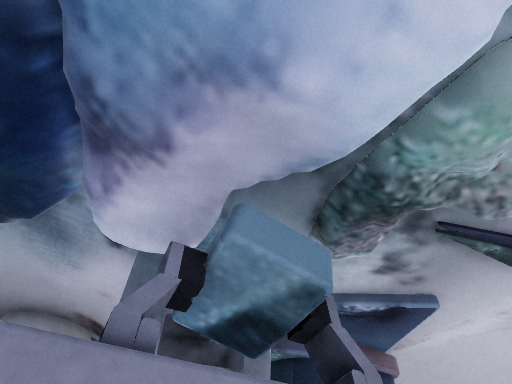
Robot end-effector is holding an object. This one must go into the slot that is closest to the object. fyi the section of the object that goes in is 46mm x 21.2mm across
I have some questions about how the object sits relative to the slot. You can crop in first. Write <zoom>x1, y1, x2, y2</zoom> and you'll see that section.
<zoom>70, 154, 300, 384</zoom>
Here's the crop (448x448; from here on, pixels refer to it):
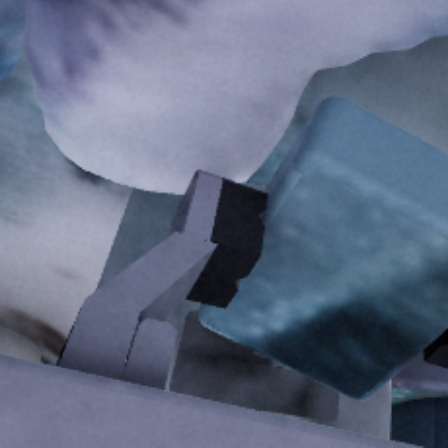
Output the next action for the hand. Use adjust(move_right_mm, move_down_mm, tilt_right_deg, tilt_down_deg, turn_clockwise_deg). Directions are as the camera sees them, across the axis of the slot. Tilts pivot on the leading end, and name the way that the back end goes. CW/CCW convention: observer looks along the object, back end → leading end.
adjust(0.4, -0.3, -7, 10, -13)
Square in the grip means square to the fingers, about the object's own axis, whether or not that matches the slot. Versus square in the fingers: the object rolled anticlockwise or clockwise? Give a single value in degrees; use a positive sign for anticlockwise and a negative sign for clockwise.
-13
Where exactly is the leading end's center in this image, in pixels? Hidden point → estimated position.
x=290, y=327
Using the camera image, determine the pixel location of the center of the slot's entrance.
x=261, y=364
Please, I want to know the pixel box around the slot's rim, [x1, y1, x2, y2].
[166, 308, 343, 422]
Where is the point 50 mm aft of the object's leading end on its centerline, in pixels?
x=387, y=207
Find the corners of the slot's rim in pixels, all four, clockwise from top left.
x=188, y=308, x=343, y=338, x=337, y=422, x=166, y=395
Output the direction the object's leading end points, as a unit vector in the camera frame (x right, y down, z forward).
[-0.45, 0.71, 0.54]
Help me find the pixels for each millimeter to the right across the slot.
3.5
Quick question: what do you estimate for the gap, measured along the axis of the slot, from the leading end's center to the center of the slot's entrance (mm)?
32 mm
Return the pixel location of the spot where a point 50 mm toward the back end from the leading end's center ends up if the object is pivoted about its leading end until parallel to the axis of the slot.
x=361, y=240
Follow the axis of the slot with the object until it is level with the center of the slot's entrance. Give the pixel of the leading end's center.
x=260, y=365
